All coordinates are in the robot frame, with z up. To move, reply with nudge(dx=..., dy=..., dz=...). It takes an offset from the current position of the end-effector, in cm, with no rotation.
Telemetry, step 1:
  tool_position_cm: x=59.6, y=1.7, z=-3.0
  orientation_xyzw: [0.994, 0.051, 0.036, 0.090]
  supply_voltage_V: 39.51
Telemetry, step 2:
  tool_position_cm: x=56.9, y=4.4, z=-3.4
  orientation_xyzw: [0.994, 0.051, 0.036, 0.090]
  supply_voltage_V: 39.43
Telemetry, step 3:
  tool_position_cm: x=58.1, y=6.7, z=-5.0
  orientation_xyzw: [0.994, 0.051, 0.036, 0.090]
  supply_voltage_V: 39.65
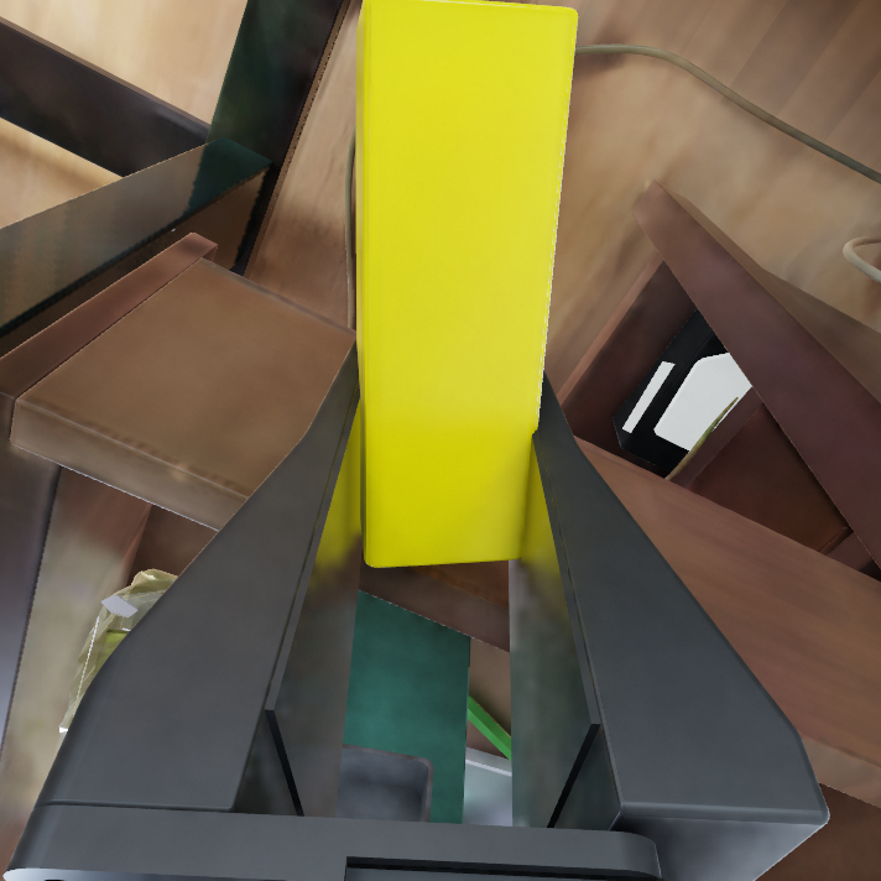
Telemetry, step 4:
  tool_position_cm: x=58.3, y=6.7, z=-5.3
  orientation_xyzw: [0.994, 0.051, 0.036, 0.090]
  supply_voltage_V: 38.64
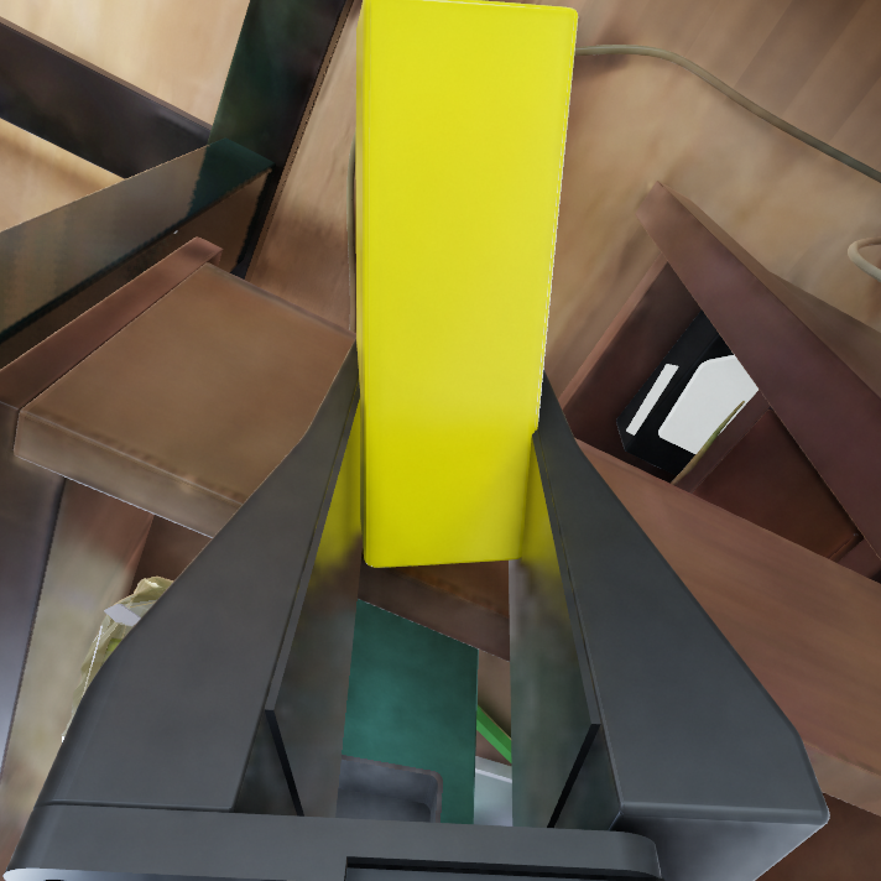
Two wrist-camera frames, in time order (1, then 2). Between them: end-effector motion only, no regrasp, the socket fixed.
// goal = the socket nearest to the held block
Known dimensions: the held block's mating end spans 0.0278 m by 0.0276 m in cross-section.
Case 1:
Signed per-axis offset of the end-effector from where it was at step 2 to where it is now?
x=1.4, y=2.3, z=-1.9
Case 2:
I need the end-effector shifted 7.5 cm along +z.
nudge(dx=0.0, dy=0.0, dz=7.5)
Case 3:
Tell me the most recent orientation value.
[0.994, 0.051, 0.036, 0.090]
